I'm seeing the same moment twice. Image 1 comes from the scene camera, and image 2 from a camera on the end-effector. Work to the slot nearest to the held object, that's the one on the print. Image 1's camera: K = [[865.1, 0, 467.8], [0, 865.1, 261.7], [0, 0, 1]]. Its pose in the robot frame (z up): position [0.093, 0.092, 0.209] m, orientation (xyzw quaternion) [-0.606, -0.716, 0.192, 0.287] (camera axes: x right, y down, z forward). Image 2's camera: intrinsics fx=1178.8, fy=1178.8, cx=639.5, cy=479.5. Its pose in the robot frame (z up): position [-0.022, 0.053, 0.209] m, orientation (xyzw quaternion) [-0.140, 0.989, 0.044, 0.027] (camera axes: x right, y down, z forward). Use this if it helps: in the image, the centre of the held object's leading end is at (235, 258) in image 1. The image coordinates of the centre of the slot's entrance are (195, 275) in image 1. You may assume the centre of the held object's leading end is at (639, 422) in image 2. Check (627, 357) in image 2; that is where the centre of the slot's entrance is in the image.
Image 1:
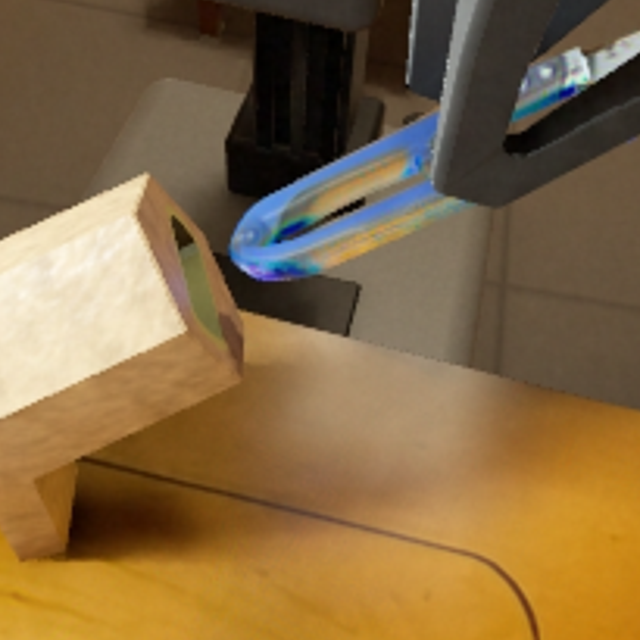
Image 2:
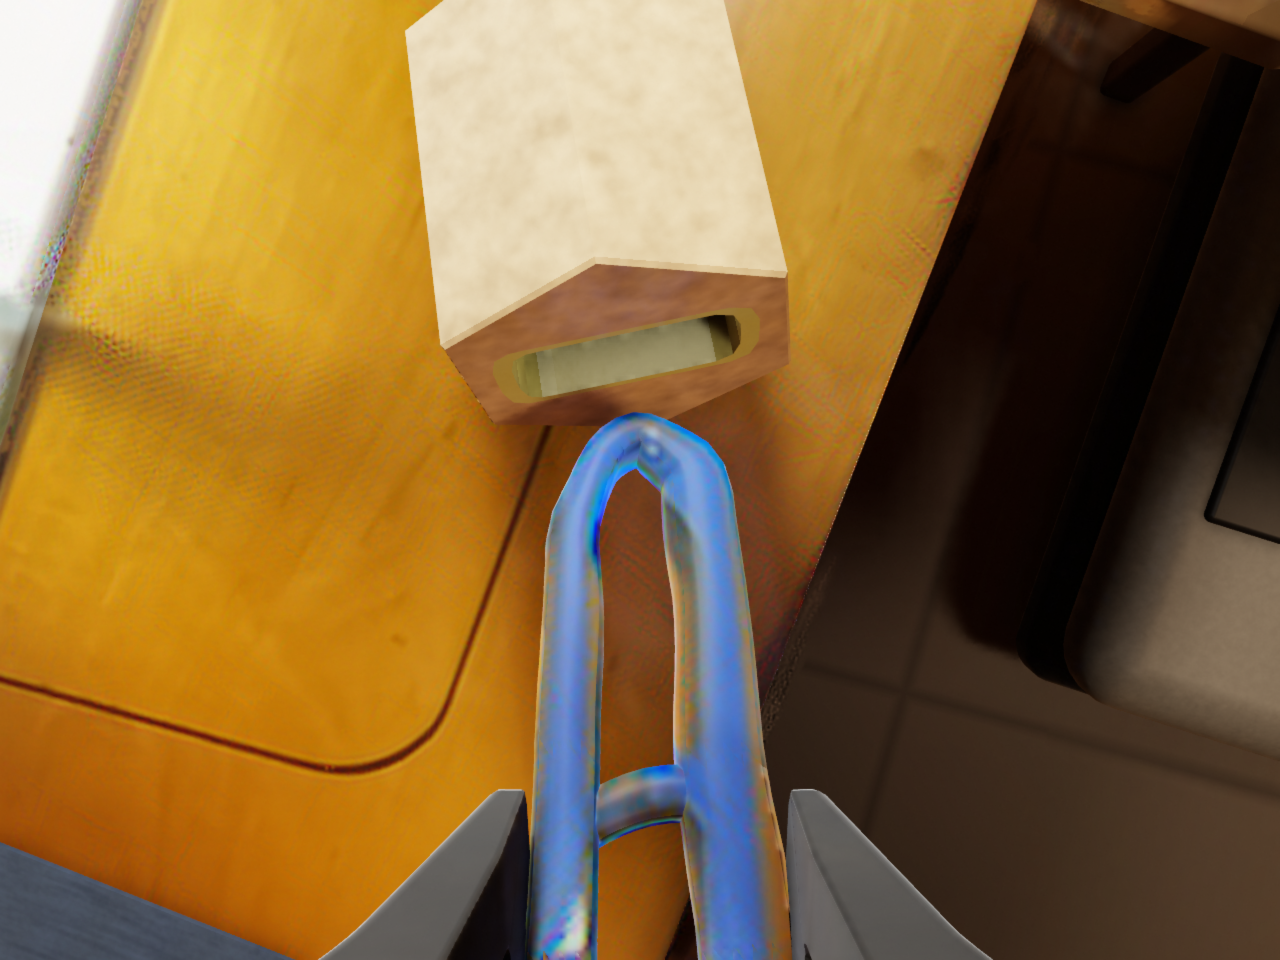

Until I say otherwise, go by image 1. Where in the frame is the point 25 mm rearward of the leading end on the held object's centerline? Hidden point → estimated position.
(346, 207)
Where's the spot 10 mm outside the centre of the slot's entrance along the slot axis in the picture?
(241, 254)
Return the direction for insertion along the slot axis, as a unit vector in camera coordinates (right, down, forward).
[-0.91, 0.42, -0.02]
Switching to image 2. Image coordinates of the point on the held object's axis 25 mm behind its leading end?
(643, 621)
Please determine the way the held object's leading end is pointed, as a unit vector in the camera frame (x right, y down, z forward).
[-0.02, -0.88, 0.47]
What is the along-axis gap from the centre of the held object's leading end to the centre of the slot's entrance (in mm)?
8.5 mm
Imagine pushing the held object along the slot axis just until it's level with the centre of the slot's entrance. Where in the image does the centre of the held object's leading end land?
(628, 357)
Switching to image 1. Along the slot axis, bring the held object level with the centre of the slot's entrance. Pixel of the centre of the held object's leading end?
(196, 276)
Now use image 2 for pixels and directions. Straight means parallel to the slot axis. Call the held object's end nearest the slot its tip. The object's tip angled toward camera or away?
away
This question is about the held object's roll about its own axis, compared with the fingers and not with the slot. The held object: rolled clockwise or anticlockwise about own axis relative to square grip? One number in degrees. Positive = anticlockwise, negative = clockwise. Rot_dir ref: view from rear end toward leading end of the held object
-1.4
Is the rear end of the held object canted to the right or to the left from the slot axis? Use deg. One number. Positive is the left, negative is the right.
7.6
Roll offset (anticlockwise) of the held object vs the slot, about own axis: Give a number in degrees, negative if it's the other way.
-8.7
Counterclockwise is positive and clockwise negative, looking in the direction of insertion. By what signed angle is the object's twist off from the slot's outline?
-8.7°
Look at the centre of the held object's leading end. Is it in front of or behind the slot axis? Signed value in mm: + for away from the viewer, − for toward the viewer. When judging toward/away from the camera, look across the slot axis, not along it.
0.2
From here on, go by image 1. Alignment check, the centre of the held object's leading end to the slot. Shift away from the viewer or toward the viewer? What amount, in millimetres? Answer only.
toward, 0.2 mm
